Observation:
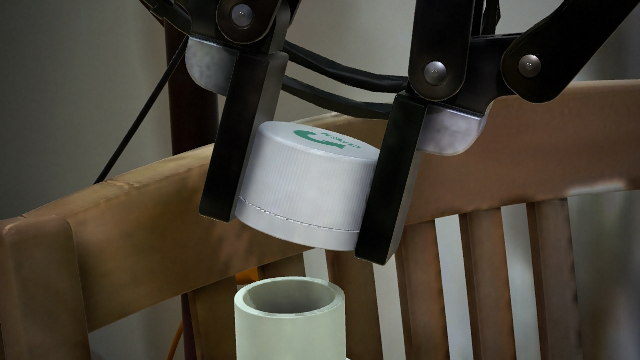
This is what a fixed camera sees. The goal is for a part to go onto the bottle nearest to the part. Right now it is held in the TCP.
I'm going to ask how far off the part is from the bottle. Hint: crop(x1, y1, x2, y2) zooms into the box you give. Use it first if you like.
crop(170, 70, 460, 360)
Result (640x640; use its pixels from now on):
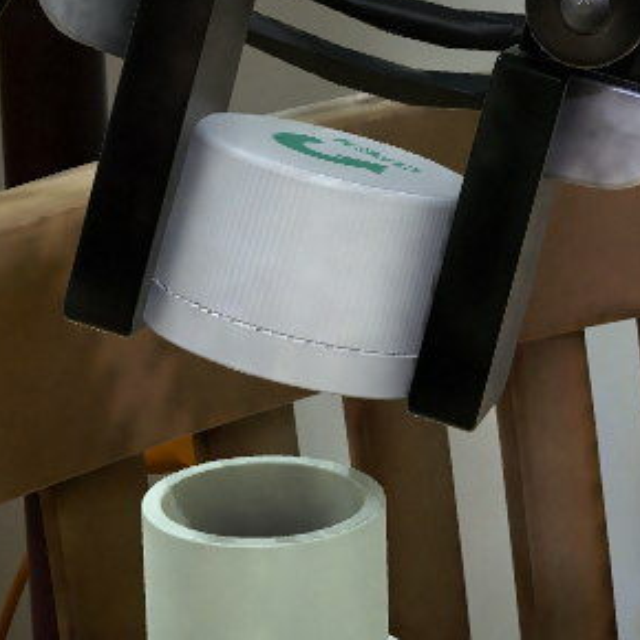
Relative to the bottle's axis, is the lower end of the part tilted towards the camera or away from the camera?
towards
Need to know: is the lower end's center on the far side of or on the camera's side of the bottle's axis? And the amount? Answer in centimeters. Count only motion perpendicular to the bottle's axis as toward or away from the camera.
0.3 cm to the camera's side
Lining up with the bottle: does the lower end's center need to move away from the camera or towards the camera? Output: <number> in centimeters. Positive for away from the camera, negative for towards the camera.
0.3
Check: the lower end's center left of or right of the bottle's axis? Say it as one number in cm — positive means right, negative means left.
0.3
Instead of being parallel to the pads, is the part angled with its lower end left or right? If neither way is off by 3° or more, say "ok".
ok
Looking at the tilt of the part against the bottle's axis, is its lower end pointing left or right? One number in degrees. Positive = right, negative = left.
-16
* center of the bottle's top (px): (263, 498)
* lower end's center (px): (287, 349)
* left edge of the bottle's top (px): (140, 502)
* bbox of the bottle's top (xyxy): [140, 454, 385, 544]
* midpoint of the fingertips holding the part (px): (284, 361)
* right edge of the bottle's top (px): (386, 493)
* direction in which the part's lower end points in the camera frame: [-0.25, 0.95, 0.19]
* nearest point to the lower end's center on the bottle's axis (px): (258, 340)
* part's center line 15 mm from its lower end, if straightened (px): (283, 207)
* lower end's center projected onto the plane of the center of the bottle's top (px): (292, 507)
